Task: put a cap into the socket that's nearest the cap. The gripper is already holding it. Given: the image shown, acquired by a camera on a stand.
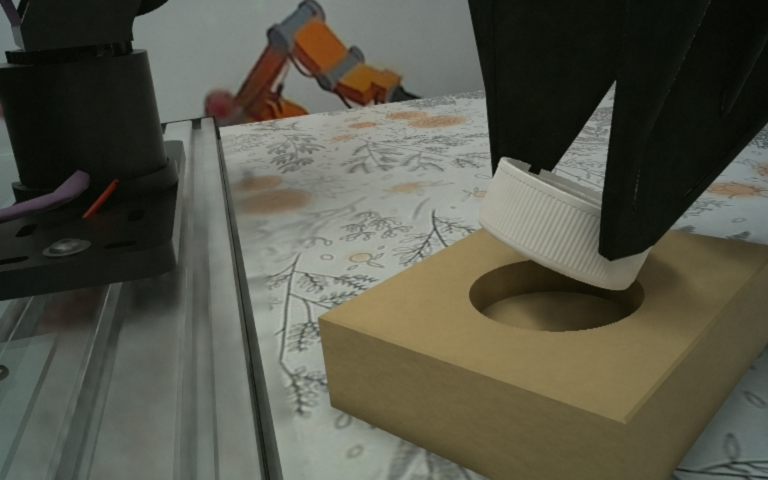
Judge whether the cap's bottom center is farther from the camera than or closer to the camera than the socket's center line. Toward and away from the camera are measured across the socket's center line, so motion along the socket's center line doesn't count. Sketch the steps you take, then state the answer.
Bottom at (550,253), socket at (554,291)
Gap along the axis ≈ 8.8 mm
Pushed straight in, it lands at (551,285)
Its miss has a component of 5.1 px farther from the camera
Scale that way ≈ 1.73 px/mm
Offset = 5.1 / 1.73 = 2.9 mm
Answer: Farther
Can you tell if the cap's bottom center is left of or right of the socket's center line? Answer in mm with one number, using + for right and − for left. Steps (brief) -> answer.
Bottom at (550,253), socket at (554,291)
Gap along the axis ≈ 8.8 mm
Pushed straight in, it lands at (551,285)
Its miss has a component of 3.1 px left
Scale that way ≈ 4.2 px/mm
Offset = 3.1 / 4.2 = 0.7 mm
Answer: -0.7
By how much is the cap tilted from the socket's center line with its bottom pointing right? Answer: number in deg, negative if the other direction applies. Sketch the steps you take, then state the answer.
Bottom at (550,253)
10 mm back along its center line: (568,215)
If it were straight, that would be at (549,214)
The difference has a component of 18.9 px right
At about 4.32 px/mm, that's 18.9 / 4.32 = 4.4 mm
Its top leans asin(4.4 / 10) = 26° that way, so its bottom points left
Answer: -26
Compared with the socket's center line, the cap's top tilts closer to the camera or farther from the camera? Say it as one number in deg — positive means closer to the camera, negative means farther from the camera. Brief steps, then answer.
If it were straight, the cap would be seen about 68° from end-on
It's seen about 80° from end-on
Its top leans 80 - 68 = 12° farther from the camera, so its bottom points closer to the camera
Answer: -12
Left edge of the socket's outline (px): (469,291)
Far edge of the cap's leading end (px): (544,236)
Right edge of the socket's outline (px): (644,290)
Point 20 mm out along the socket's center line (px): (552,213)
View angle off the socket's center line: 65 deg
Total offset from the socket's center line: 3.0 mm
